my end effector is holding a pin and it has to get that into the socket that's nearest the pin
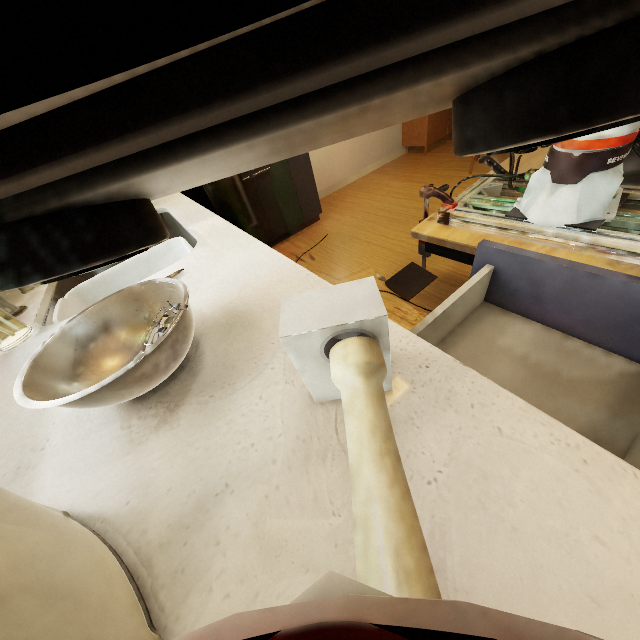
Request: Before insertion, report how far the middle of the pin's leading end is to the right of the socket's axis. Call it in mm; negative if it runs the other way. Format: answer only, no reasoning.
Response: 3.8
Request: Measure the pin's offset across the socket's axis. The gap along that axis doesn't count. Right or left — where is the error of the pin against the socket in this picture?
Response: Right
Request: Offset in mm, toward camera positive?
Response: 2.1 mm
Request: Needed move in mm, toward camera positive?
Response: -2.1 mm
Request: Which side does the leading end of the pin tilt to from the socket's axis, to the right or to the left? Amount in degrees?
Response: right, 0.7°
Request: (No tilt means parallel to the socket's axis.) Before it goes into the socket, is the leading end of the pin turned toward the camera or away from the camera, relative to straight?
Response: toward
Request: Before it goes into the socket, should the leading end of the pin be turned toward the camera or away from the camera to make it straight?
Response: away
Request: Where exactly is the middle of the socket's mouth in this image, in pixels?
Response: (349,348)
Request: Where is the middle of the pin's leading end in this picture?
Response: (354,350)
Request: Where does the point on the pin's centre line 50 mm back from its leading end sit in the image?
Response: (367,418)
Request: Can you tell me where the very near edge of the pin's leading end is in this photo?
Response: (352,335)
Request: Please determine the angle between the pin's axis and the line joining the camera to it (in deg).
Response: 57.6°
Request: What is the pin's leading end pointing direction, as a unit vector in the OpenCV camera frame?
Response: [-0.06, -0.76, 0.65]
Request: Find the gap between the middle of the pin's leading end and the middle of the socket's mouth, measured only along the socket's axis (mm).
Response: 3.7 mm
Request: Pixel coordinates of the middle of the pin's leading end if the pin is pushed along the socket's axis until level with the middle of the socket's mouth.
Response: (354,346)
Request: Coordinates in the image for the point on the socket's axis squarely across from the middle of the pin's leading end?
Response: (350,352)
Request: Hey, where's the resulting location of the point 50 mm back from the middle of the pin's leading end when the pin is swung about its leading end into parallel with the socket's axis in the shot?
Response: (367,415)
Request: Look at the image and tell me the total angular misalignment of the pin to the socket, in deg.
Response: 4.5°
